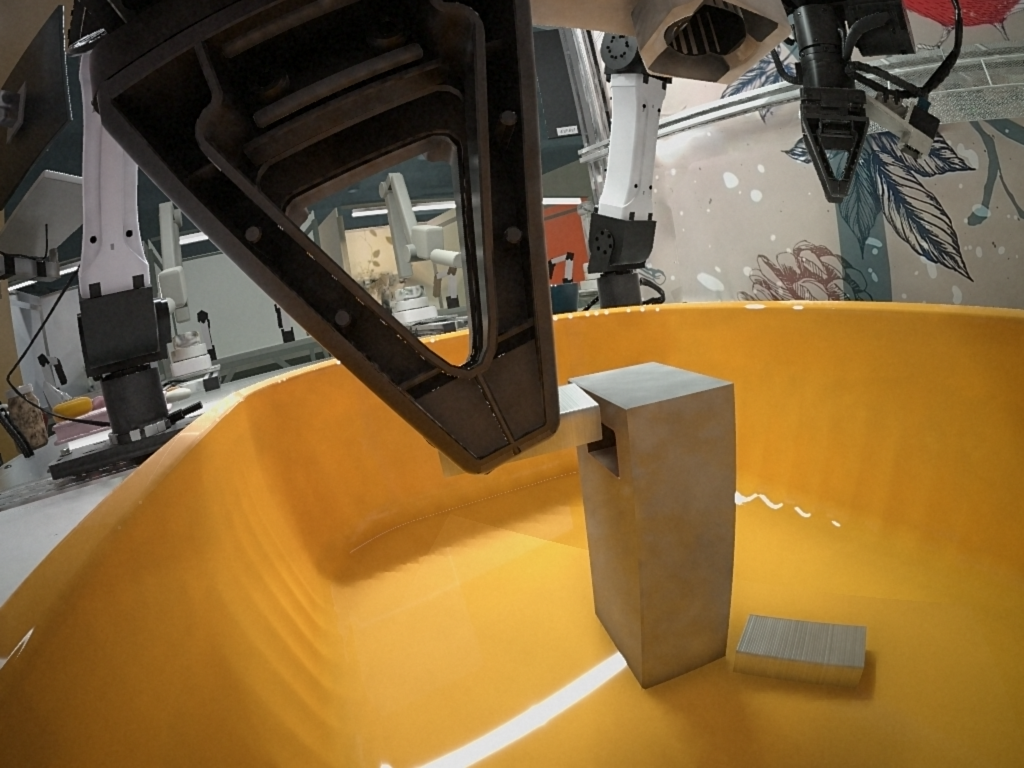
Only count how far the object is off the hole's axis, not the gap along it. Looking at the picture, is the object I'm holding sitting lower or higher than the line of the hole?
higher

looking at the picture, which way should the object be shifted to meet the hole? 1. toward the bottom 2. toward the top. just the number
1

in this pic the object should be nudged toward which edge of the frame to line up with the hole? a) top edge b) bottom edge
b
